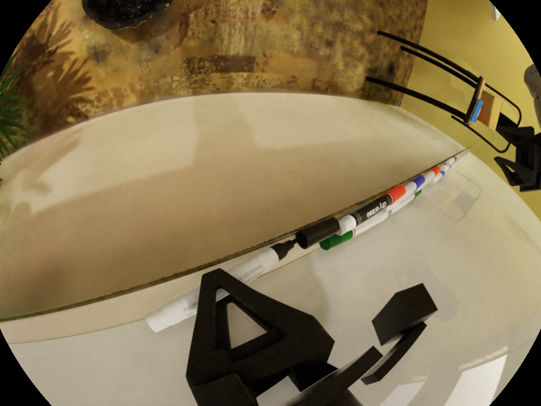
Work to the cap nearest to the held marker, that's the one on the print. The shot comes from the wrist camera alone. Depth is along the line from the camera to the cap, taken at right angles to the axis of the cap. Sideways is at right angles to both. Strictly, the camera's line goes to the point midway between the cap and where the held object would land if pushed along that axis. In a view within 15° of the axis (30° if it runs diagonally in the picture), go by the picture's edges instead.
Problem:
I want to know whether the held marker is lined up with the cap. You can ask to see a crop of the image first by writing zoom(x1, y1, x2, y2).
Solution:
zoom(230, 200, 330, 300)
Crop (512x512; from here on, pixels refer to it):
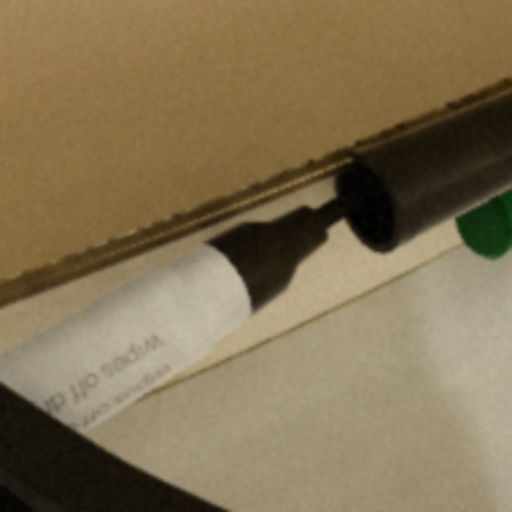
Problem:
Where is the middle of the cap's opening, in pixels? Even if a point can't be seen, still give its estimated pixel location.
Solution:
(367, 203)
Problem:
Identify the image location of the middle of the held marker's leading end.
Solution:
(348, 201)
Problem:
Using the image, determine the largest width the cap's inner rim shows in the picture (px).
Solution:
87 px
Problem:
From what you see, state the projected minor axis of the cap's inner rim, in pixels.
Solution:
45 px
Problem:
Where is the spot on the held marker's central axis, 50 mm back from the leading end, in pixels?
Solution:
(98, 359)
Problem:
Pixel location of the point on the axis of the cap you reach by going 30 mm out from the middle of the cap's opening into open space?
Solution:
(210, 272)
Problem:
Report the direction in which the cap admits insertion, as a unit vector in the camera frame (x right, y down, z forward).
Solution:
[0.85, -0.26, 0.45]
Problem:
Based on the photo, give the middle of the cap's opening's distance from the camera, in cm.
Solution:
17.3 cm
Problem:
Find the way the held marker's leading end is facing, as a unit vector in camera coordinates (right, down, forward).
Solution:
[0.78, -0.37, 0.50]
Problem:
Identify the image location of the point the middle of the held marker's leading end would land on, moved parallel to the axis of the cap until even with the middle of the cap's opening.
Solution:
(354, 198)
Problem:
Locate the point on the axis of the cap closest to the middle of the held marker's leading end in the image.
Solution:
(360, 206)
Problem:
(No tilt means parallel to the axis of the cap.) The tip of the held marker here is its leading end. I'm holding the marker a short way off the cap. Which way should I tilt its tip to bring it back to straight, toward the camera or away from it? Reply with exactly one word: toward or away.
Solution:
toward
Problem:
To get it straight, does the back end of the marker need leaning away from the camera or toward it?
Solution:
Away from the camera
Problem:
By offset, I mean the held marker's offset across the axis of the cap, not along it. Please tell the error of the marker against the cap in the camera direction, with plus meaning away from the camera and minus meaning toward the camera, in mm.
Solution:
+3.1 mm
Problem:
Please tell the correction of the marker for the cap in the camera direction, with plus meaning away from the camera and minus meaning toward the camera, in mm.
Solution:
-3.1 mm
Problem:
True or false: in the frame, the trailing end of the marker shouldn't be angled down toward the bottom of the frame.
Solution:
True
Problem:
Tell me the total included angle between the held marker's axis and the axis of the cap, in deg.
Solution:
8°
